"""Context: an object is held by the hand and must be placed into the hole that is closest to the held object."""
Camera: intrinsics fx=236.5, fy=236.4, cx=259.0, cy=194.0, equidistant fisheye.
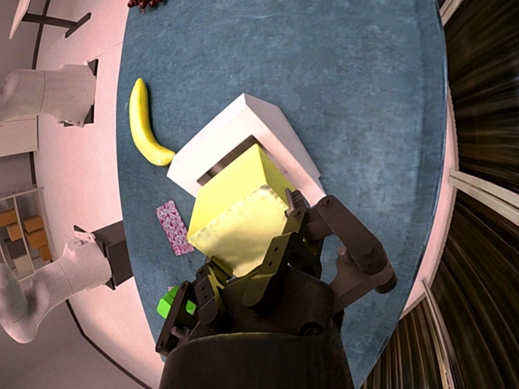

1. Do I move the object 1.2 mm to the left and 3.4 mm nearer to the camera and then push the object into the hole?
No. Swing the object's rear end 8° further from the camera, pivoting on its leading end. Roll it 2° anticlockwise, as seen from its rear end. Then make that move, and push it straight in.
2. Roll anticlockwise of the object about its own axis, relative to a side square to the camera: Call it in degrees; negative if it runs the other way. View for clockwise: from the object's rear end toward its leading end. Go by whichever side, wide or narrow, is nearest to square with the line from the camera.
34
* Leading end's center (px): (250, 193)
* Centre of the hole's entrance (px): (247, 181)
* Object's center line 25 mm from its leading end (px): (251, 208)
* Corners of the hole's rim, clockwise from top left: (195, 180), (251, 133), (298, 182), (244, 218)
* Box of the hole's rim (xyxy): [195, 133, 298, 218]
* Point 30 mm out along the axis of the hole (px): (249, 201)
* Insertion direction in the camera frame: [-0.11, -0.63, 0.77]
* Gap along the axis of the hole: 13.7 mm
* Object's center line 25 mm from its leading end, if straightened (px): (252, 211)
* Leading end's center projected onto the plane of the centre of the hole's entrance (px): (249, 184)
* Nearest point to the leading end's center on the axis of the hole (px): (248, 190)
